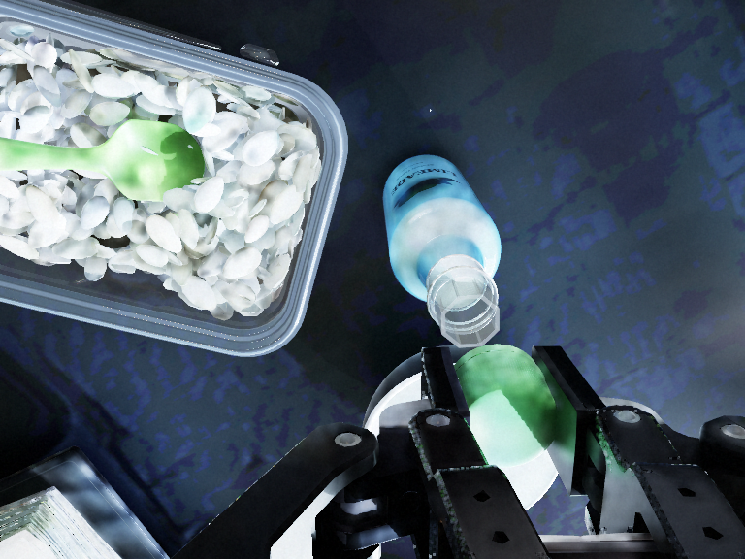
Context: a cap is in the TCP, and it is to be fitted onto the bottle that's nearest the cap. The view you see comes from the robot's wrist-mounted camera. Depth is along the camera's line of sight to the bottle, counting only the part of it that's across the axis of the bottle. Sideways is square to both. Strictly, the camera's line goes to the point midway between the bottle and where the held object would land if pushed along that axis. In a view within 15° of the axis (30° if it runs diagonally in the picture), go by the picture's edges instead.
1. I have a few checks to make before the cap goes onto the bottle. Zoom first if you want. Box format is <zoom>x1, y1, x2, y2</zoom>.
<zoom>340, 220, 600, 480</zoom>
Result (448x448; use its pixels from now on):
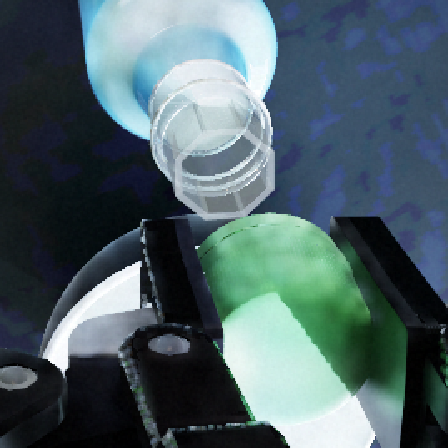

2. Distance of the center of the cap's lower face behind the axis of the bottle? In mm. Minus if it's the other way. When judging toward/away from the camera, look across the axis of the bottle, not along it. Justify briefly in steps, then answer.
Leading end at (263, 283), bottle at (224, 174)
Gap along the axis ≈ 44.1 mm
Pushed straight on, it lands at (218, 158)
Its miss has a component of 16.7 px toward the viewer
Scale that way ≈ 4.62 px/mm
Offset = 16.7 / 4.62 = 3.6 mm
Answer: -3.6
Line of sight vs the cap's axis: 35°
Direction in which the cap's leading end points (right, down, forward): [-0.01, -0.40, 0.91]
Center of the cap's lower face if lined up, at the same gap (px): (270, 301)
